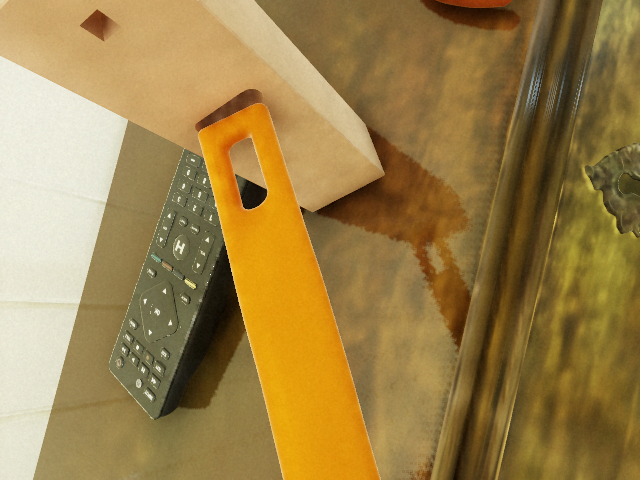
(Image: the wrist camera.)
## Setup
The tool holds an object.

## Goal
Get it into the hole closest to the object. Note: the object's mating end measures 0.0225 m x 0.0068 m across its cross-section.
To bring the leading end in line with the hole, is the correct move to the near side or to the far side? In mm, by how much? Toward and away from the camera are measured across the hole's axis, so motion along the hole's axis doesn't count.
far side, 0.6 mm
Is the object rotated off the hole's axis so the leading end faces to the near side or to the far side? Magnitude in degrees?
far side, 2°
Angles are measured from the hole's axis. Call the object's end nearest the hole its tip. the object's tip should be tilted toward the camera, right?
yes
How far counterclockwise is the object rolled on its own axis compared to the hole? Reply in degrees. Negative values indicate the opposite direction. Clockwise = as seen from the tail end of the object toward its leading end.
-13
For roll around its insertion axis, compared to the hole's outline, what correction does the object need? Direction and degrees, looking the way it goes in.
Counterclockwise 13°
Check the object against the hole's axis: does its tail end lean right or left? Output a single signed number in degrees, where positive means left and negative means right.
-1
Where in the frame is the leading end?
(231, 118)
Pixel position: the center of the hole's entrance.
(229, 113)
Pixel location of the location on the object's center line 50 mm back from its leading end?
(275, 272)
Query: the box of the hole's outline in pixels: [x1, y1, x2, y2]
[195, 89, 263, 135]
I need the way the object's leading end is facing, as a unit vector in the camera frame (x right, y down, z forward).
[-0.30, -0.87, 0.38]
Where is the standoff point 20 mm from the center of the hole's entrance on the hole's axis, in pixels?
(243, 169)
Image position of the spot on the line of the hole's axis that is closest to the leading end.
(231, 120)
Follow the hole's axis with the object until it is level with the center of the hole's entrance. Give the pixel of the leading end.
(229, 111)
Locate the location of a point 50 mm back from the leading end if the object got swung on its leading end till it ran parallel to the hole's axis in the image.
(272, 275)
